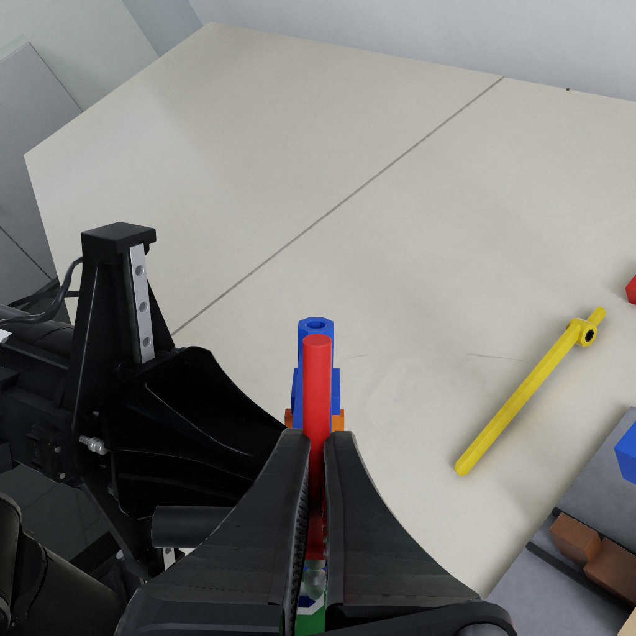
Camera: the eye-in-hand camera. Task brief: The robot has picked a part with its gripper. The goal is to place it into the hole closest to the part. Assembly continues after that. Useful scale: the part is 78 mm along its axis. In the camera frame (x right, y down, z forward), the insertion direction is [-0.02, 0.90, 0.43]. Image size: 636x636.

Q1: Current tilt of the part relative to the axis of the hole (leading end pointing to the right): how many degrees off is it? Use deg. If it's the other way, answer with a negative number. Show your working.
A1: Leading end at (314, 595)
50 mm back along its center line: (316, 444)
If it were straight, that would be at (317, 443)
The difference has a component of 1.5 px to the left
At about 4.22 px/mm, that's 1.5 / 4.22 = 0.4 mm
Its tail end leans asin(0.4 / 50) = 0° that way
Final answer: 0

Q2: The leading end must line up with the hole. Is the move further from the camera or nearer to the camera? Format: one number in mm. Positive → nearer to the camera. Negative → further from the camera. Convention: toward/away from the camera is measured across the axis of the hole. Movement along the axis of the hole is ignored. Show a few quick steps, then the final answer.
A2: Leading end at (314, 595), hole at (303, 598)
Gap along the axis ≈ 2.7 mm
Pushed straight in, it lands at (314, 603)
Its miss has a component of 5.0 px nearer to the camera
Scale that way ≈ 2.99 px/mm
Offset = 5.0 / 2.99 = 1.7 mm
Final answer: -1.7
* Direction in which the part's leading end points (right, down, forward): [-0.01, 0.90, 0.43]
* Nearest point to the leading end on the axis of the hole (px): (303, 590)
